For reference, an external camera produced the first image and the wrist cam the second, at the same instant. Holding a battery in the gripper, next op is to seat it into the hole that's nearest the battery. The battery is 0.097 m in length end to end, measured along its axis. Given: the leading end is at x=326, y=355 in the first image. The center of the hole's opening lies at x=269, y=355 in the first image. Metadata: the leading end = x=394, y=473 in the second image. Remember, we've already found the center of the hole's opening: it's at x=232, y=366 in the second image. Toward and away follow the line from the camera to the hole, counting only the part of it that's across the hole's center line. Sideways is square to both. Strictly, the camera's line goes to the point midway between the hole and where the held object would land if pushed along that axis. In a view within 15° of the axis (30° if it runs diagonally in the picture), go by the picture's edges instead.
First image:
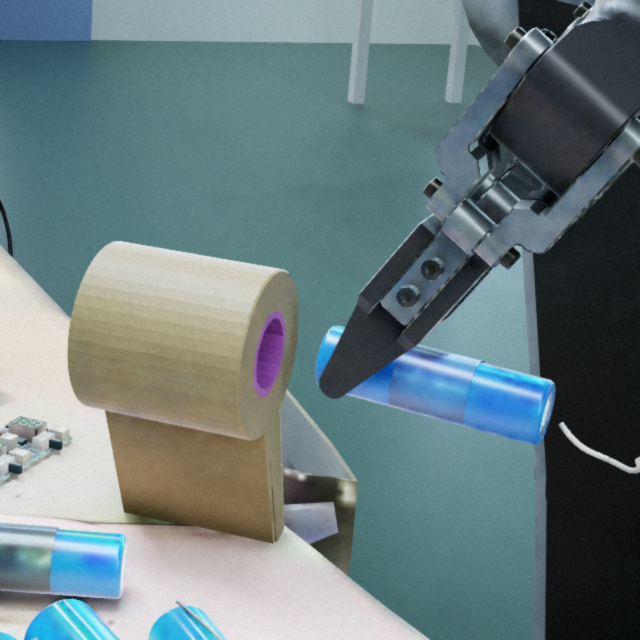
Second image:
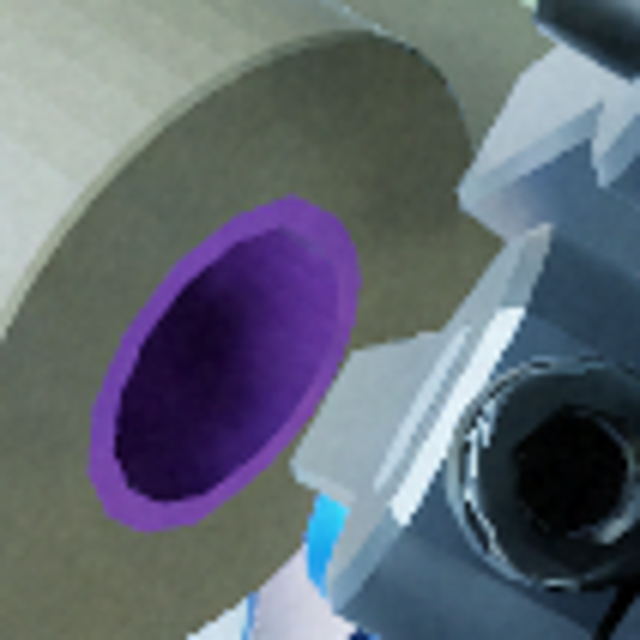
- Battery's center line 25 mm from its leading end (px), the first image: x=410, y=377
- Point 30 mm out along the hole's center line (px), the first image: x=371, y=374
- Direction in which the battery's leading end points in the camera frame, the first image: [-0.92, -0.24, 0.30]
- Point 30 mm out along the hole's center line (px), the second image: x=568, y=602
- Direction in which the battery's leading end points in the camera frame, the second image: [-0.74, -0.53, 0.42]
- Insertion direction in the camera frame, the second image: [-0.73, -0.48, 0.48]
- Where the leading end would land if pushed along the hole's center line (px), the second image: x=218, y=349
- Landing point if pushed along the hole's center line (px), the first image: x=271, y=345
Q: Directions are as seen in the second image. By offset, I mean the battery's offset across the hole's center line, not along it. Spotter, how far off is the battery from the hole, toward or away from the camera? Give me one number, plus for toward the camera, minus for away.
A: +2.7 mm
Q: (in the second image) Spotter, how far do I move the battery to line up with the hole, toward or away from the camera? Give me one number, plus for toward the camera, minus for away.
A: -2.7 mm
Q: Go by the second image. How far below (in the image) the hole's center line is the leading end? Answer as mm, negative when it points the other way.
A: -0.4
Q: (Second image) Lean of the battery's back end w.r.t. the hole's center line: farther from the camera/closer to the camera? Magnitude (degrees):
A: 4 degrees farther
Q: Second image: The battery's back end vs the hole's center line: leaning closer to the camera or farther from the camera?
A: Farther
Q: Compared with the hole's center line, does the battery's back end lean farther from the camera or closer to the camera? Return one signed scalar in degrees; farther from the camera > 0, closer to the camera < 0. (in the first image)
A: -1
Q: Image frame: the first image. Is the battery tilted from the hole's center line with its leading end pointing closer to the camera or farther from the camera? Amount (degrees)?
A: 1 degree farther
